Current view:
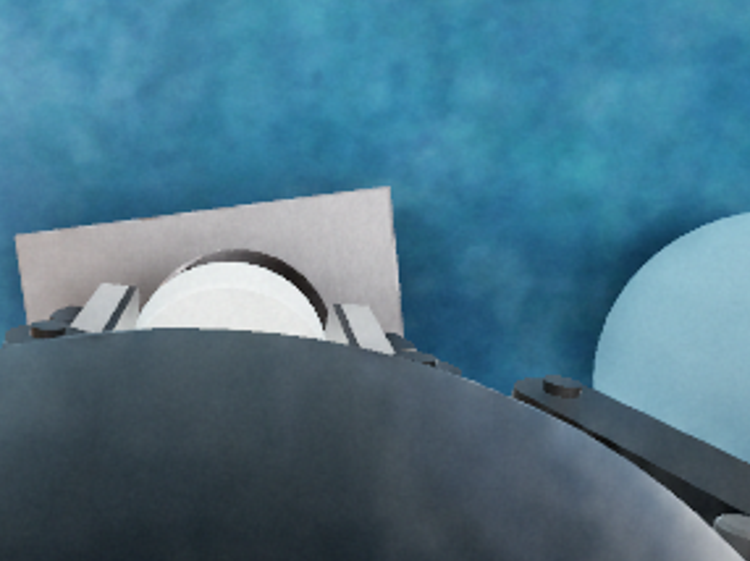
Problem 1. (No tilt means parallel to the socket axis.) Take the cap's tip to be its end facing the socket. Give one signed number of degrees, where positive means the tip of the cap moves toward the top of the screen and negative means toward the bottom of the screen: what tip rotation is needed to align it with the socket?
-10
